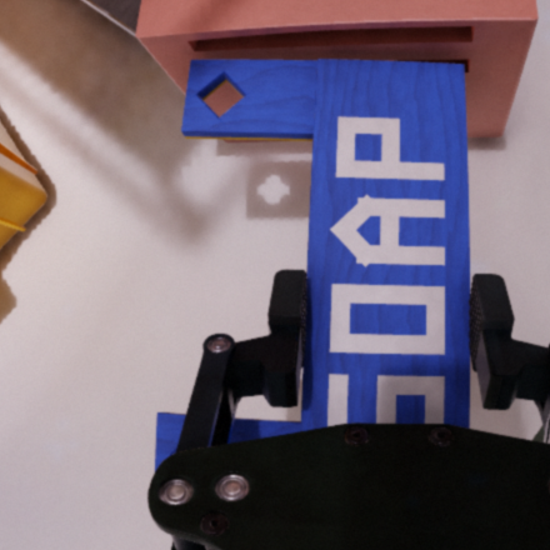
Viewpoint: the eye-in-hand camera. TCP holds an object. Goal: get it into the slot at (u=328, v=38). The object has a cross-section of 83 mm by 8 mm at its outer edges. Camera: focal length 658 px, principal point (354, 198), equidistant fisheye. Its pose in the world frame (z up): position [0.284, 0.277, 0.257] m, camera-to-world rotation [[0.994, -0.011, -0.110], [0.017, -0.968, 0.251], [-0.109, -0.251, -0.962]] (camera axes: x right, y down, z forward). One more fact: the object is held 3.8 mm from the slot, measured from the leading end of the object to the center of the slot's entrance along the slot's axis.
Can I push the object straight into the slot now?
No. Twist the object 6° counterclockwise, as seen from its tail end. Move the object 10.0 mm closer to the camera. Then slide it straight in.
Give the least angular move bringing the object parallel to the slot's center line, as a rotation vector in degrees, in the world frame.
[2, 0, 1]
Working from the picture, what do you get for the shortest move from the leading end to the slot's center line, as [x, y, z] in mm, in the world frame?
[1.9, 0.0, 9.8]
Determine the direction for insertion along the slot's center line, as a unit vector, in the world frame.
[0.00, 1.00, 0.00]
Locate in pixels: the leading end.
(326, 64)
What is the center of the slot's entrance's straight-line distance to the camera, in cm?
19.4 cm
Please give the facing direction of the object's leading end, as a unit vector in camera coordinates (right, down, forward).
[0.03, -0.96, 0.28]
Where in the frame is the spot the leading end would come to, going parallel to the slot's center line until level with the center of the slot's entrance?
(326, 53)
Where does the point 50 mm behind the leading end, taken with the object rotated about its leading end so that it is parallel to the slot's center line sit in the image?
(321, 226)
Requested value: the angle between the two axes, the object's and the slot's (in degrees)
2°
